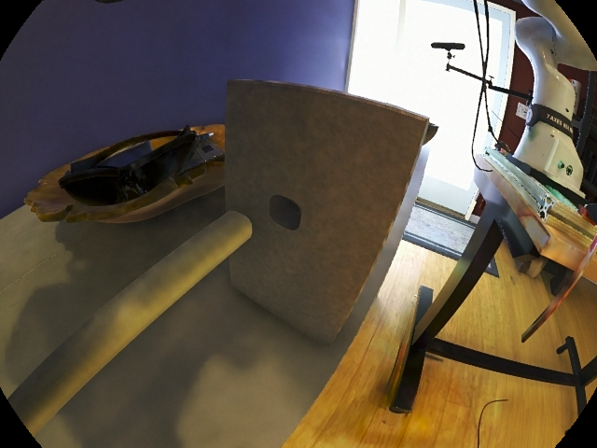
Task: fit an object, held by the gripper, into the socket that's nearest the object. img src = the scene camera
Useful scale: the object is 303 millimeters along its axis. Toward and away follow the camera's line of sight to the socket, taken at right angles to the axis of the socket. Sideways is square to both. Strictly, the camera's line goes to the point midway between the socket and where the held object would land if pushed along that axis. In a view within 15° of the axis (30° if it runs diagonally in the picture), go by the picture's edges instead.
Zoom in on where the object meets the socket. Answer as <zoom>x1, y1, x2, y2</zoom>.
<zoom>140, 60, 350, 270</zoom>
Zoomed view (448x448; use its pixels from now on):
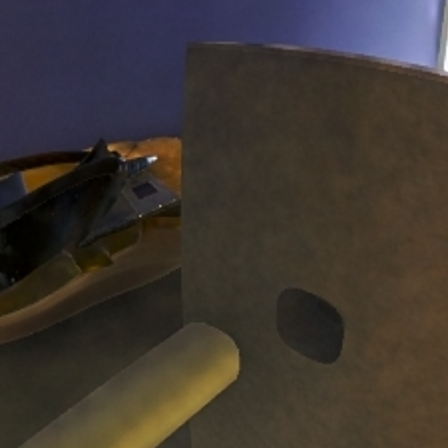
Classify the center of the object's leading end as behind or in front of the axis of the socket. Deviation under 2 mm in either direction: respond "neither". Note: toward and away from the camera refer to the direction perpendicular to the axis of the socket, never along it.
Behind
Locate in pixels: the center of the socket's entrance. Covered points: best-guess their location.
(308, 326)
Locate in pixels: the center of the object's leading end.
(216, 347)
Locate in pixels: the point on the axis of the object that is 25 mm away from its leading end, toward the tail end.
(96, 442)
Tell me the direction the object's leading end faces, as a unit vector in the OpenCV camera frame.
[0.50, -0.50, 0.71]
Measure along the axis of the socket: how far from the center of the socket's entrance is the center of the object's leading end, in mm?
12.7 mm
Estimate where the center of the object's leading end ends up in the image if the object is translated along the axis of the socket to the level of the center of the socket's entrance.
(267, 317)
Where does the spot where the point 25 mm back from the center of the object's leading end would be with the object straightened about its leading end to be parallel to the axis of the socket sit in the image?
(87, 429)
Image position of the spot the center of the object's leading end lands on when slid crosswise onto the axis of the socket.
(258, 360)
